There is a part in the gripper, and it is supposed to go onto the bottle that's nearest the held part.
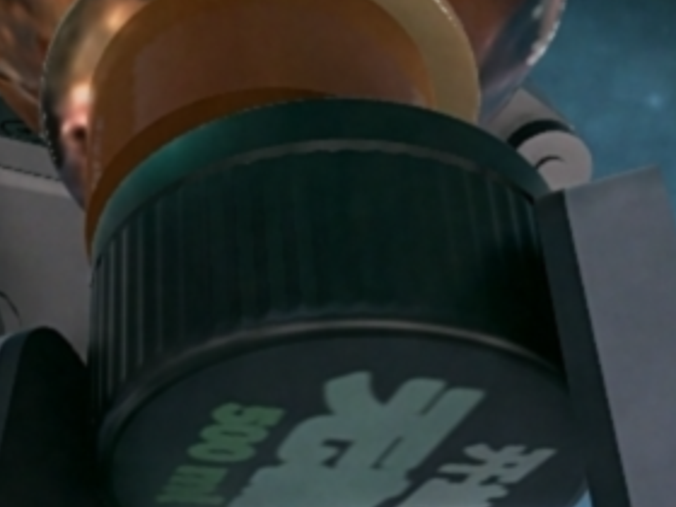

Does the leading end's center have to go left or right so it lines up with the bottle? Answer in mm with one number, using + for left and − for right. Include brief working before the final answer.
Leading end at (329, 264), bottle at (271, 243)
Gap along the axis ≈ 3.0 mm
Pushed straight on, it lands at (327, 234)
Its miss has a component of 55.7 px right
Scale that way ≈ 14.89 px/mm
Offset = 55.7 / 14.89 = 3.7 mm
=> 3.7

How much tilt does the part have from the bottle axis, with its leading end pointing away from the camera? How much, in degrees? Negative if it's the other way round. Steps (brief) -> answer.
If it were straight, the part would be seen about 41° from end-on
It's seen about 51° from end-on
Its back end leans 51 - 41 = 10° farther from the camera, so its leading end points closer to the camera
=> -10

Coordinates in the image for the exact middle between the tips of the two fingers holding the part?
(334, 441)

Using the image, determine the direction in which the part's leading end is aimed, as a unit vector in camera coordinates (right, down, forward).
[-0.03, -0.75, 0.66]
